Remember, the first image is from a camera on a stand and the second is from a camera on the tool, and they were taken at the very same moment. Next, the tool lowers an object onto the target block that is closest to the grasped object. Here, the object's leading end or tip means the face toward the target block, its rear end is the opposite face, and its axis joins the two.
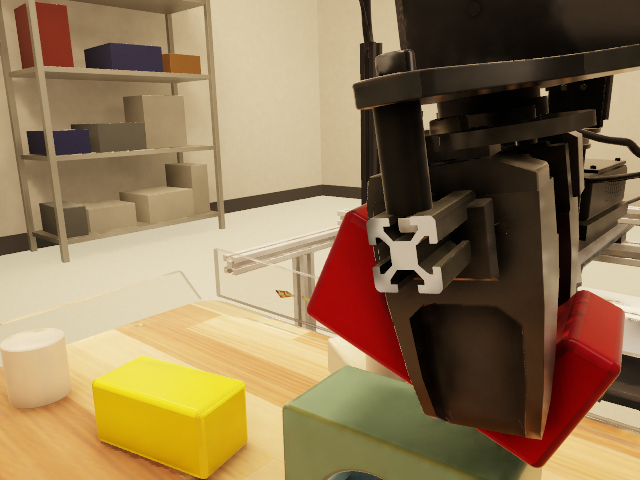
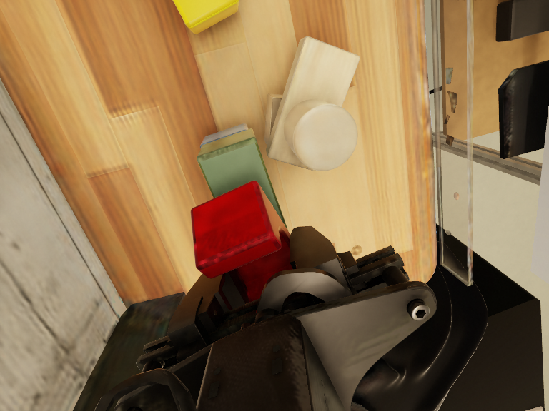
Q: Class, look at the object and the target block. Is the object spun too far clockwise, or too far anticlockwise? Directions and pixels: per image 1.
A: anticlockwise
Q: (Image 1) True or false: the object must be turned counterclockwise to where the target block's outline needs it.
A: False
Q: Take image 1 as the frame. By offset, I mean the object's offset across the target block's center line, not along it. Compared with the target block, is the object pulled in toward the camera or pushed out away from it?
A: Pulled in
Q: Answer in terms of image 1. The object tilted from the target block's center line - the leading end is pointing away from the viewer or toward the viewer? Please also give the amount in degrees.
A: Away, 11.5°
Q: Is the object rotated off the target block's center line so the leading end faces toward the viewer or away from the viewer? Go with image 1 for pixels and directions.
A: Away
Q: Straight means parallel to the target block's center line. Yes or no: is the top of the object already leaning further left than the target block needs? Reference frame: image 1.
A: no
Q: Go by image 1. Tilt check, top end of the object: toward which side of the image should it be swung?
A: Left
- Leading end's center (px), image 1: (432, 358)
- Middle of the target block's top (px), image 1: (407, 412)
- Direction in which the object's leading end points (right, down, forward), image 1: [-0.32, 0.83, 0.45]
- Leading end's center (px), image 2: (251, 231)
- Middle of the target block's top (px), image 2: (247, 203)
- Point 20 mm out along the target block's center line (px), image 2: (248, 220)
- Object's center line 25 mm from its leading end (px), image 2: (263, 277)
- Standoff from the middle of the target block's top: 17.2 mm
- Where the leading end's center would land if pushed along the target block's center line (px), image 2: (250, 216)
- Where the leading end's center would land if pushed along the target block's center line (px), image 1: (430, 422)
